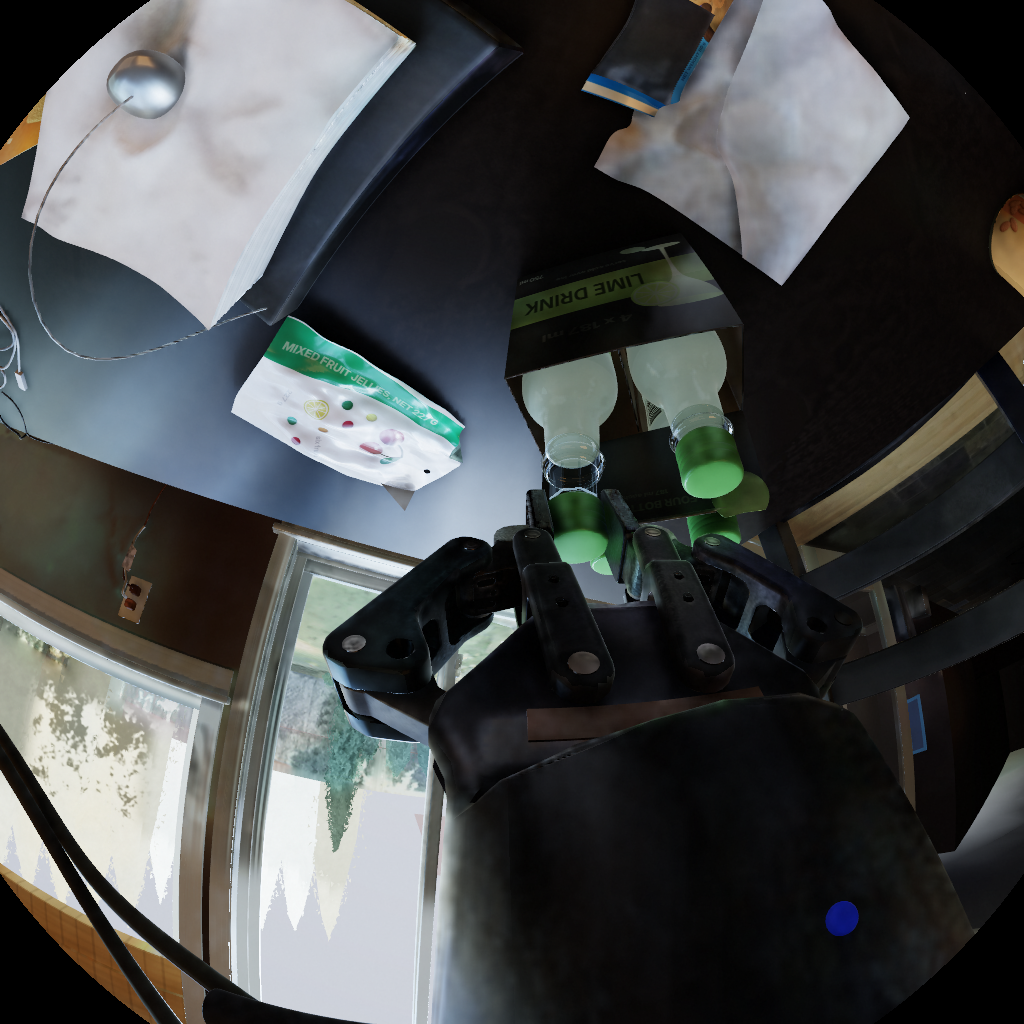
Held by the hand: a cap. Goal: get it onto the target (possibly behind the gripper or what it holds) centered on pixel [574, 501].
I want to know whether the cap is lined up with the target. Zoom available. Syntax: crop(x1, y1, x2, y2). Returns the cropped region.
crop(510, 450, 620, 560)
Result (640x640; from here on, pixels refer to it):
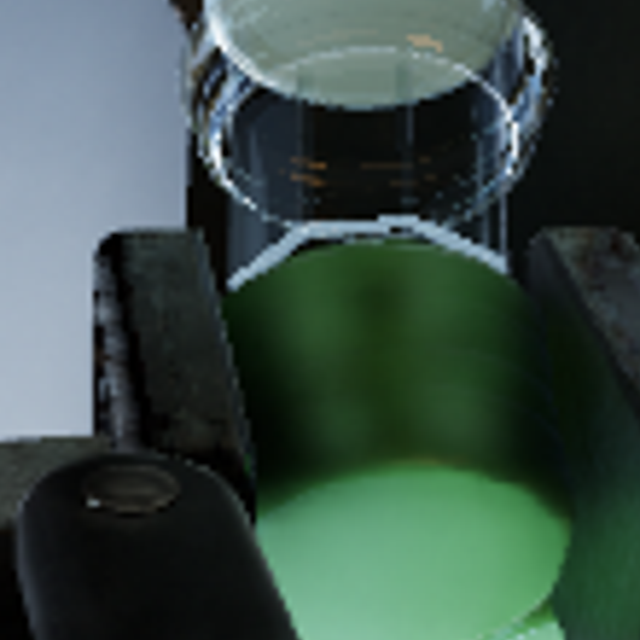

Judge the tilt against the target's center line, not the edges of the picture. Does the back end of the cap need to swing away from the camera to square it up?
Yes

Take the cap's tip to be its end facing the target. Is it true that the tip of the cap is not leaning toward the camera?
Yes

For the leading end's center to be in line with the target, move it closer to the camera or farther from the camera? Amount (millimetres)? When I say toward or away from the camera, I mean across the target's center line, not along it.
0 mm

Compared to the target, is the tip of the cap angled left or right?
Left.
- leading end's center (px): [365, 355]
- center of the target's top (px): [372, 301]
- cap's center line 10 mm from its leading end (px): [380, 473]
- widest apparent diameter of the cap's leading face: 369 px
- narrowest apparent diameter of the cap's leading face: 226 px
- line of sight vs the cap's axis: 52 degrees
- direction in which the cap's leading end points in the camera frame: [-0.01, -0.79, 0.62]
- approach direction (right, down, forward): [0.06, -0.83, 0.55]
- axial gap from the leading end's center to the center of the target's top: 4 mm
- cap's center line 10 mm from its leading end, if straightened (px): [368, 479]
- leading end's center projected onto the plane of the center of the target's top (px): [364, 301]
